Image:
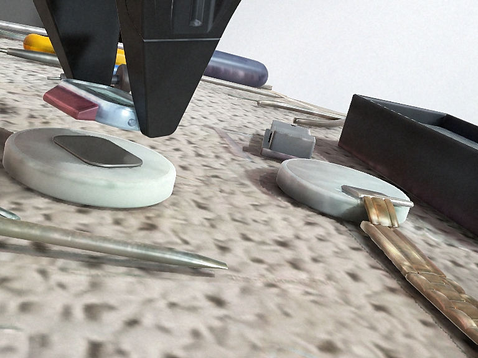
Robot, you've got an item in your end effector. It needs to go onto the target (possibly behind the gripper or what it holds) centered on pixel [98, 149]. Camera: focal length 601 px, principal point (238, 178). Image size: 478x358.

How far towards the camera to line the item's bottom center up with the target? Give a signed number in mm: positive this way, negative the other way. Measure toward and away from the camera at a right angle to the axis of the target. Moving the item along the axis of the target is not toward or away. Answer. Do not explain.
-3.3

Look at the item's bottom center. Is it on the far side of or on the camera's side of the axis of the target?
Camera's side

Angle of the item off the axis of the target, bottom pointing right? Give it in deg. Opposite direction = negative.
-3.8

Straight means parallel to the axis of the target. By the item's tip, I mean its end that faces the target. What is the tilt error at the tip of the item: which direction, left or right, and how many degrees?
Left, 3.8°

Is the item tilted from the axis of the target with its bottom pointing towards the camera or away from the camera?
Towards

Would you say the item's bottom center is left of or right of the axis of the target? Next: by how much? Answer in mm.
Right, 1.5 mm

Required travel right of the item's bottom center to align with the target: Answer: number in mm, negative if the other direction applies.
-1.5
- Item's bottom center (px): (109, 117)
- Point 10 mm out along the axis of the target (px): (103, 120)
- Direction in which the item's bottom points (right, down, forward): [-0.30, 0.93, 0.21]
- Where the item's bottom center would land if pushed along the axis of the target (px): (102, 152)
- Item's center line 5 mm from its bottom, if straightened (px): (112, 102)
